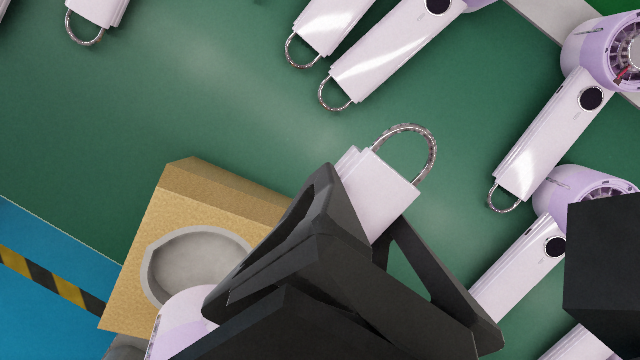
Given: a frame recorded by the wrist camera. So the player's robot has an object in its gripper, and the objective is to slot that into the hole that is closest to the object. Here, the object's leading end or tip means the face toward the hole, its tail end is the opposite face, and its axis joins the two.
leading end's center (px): (210,324)
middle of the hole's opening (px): (201,275)
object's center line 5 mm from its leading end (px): (210,331)
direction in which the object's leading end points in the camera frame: [-0.17, -0.40, 0.90]
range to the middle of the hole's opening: 28.3 cm
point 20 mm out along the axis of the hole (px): (199,295)
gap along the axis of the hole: 34.8 mm
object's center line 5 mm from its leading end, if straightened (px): (210,331)
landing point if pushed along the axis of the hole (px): (213,288)
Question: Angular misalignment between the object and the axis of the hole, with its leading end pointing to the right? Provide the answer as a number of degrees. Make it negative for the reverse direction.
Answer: 1
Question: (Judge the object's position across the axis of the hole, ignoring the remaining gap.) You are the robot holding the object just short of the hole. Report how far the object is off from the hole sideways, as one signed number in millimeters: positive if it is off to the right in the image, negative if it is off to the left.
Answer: +8.6 mm
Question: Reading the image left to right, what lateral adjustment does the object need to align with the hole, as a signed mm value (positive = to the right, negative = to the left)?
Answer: -8.6 mm
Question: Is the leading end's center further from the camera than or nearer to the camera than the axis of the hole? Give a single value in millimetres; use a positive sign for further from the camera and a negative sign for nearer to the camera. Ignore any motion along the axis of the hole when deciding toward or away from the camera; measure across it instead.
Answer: 10.0
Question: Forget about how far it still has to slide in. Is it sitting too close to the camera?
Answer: No
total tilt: 2 degrees
